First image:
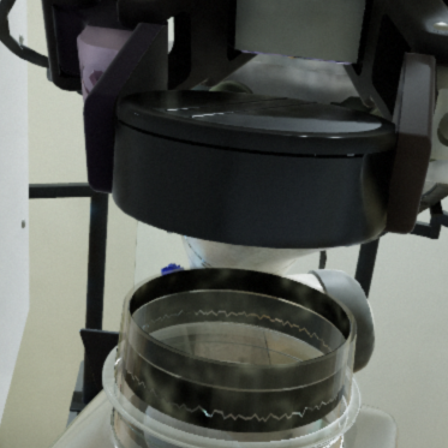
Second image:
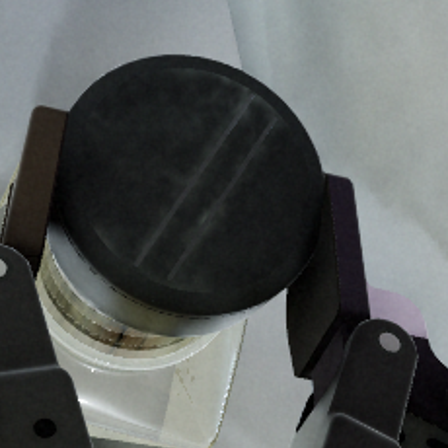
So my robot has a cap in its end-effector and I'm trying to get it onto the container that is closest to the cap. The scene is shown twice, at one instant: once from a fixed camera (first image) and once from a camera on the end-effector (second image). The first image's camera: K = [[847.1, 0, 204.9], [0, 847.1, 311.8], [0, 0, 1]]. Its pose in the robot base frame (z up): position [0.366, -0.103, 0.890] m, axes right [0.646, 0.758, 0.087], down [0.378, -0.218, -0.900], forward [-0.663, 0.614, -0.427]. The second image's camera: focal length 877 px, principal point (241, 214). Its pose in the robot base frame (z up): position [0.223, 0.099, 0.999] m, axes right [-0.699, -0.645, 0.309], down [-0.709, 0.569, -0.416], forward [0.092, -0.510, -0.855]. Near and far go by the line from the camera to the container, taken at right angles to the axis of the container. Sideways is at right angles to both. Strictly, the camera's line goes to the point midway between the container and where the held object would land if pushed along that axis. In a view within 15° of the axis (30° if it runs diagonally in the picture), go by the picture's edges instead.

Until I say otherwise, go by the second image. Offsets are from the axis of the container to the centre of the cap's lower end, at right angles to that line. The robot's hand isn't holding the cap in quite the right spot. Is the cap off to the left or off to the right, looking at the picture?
It's off to the right.

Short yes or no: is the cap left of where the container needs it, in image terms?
No
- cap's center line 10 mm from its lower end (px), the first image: (253, 158)
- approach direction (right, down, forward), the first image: [-0.09, 0.90, 0.43]
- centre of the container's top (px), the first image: (240, 310)

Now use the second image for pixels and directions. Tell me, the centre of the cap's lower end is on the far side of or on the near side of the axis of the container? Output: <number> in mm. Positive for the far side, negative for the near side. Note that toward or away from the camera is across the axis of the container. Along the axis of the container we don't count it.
-3

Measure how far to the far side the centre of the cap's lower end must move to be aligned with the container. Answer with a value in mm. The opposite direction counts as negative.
3
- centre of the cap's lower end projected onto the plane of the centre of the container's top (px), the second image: (151, 249)
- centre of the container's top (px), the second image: (148, 234)
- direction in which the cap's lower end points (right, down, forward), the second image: [-0.31, 0.35, 0.88]
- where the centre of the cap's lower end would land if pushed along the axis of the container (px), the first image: (237, 302)
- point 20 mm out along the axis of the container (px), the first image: (250, 219)

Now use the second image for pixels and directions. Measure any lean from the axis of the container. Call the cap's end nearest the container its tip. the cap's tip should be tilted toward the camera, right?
yes
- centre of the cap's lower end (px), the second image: (173, 211)

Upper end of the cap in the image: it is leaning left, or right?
right
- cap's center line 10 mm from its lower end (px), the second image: (185, 193)
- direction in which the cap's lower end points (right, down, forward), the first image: [-0.09, 0.93, 0.36]
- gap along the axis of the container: 21 mm
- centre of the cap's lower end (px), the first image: (248, 207)
